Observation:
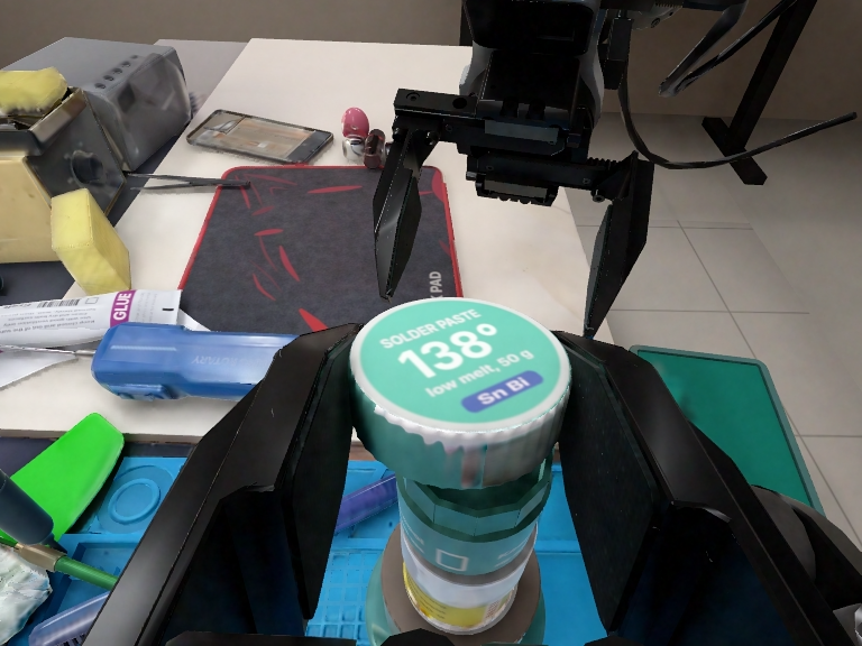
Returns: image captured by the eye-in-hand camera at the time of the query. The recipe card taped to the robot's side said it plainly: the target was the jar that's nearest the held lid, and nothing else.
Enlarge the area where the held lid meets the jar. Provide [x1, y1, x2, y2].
[260, 230, 620, 590]
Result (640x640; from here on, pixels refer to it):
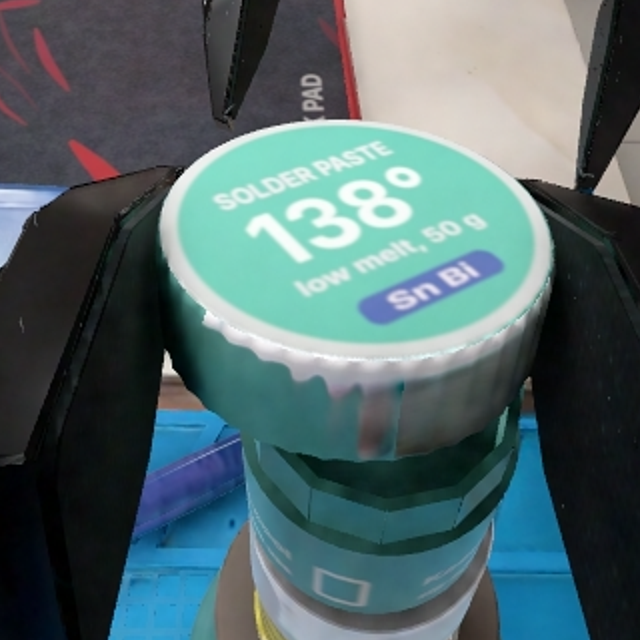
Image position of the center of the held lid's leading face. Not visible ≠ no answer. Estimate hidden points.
[347, 312]
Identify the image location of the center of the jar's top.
[385, 376]
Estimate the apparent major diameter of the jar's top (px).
278 px
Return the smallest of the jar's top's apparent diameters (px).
239 px
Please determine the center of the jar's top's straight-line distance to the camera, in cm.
11.0 cm
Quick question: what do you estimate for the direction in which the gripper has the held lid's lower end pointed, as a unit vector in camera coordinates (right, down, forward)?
[-0.04, 0.83, 0.56]
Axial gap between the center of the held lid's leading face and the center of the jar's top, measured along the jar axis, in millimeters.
16.1 mm
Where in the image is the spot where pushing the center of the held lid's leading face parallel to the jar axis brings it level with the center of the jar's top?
[339, 392]
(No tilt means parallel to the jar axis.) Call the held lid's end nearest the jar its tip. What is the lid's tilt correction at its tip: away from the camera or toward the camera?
The tip needs 12° away from the camera.
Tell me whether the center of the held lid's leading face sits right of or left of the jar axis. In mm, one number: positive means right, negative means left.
-5.0
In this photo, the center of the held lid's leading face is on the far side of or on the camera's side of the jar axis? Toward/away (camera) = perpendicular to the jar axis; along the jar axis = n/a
camera's side
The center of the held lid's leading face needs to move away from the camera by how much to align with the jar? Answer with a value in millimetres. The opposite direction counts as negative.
3.1
